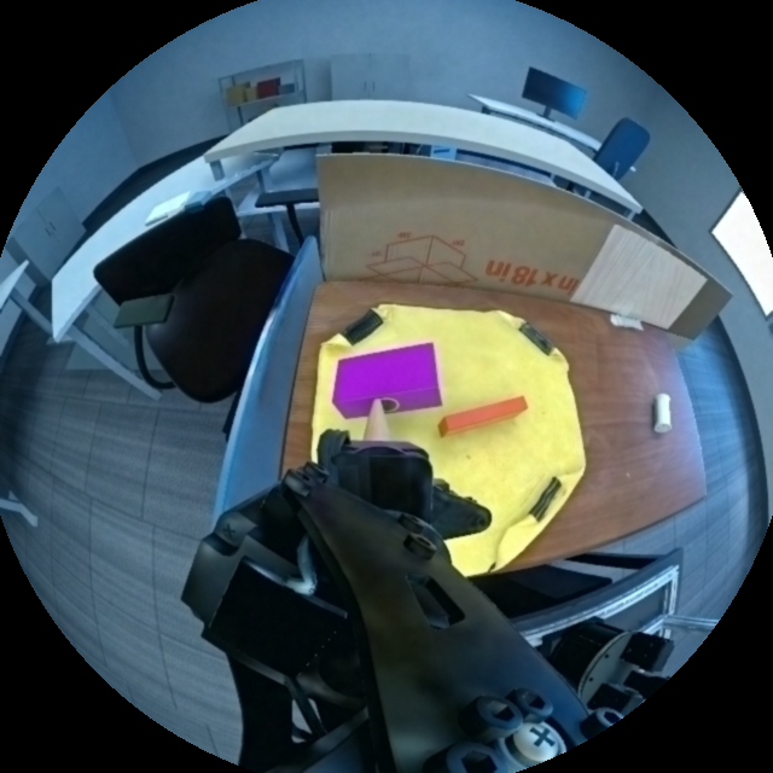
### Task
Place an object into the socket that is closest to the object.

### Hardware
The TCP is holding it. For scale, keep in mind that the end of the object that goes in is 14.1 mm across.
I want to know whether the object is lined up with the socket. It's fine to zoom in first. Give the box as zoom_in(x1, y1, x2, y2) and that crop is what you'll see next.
zoom_in(310, 340, 440, 470)
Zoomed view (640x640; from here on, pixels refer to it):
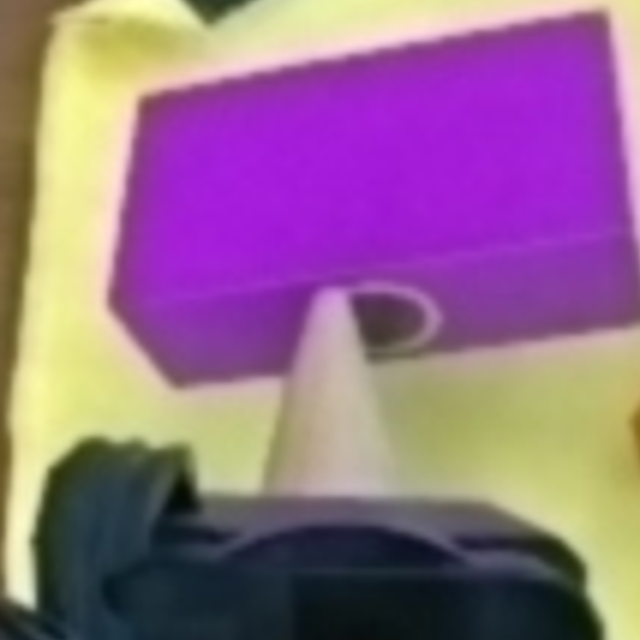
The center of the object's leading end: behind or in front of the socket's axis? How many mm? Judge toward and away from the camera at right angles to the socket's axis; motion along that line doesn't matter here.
in front, 7.9 mm
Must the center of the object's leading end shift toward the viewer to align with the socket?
no
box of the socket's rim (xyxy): [326, 291, 428, 346]
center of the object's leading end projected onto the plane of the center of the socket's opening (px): (331, 287)
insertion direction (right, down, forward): [0.01, -0.81, 0.59]
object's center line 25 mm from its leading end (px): (325, 460)
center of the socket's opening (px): (377, 319)
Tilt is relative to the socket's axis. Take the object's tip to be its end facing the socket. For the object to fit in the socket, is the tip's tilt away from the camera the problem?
No
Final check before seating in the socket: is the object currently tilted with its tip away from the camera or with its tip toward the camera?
It is tilted with its tip 9° toward the camera.
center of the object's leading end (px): (331, 289)
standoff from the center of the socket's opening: 0.2 mm
